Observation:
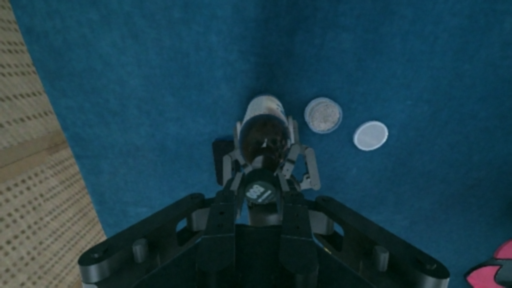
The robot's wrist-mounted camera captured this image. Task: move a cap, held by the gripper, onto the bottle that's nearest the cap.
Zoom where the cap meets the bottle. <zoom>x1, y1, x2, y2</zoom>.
<zoom>220, 120, 320, 220</zoom>
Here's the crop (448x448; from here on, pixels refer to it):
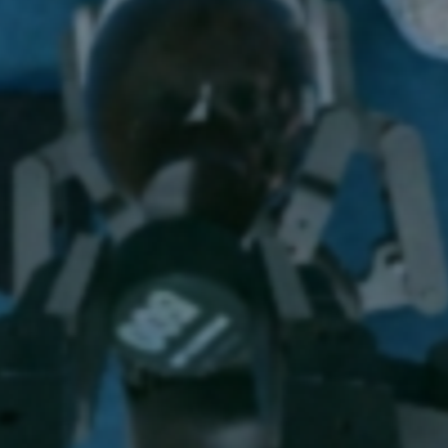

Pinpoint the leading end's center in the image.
(180, 268)

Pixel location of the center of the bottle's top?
(199, 209)

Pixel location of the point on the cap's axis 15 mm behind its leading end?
(179, 326)

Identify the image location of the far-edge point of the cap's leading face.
(179, 316)

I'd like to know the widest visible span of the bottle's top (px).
116 px

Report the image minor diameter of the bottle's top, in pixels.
97 px

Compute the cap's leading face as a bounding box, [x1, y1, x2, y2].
[112, 216, 250, 316]

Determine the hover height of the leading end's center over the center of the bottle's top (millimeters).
9.6 mm

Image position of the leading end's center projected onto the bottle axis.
(199, 236)

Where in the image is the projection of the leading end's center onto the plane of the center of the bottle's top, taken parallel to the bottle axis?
(182, 240)

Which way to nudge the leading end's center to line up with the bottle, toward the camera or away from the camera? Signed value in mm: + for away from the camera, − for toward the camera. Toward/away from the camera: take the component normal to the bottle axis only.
-8.1

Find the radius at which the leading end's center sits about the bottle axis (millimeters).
8.8 mm
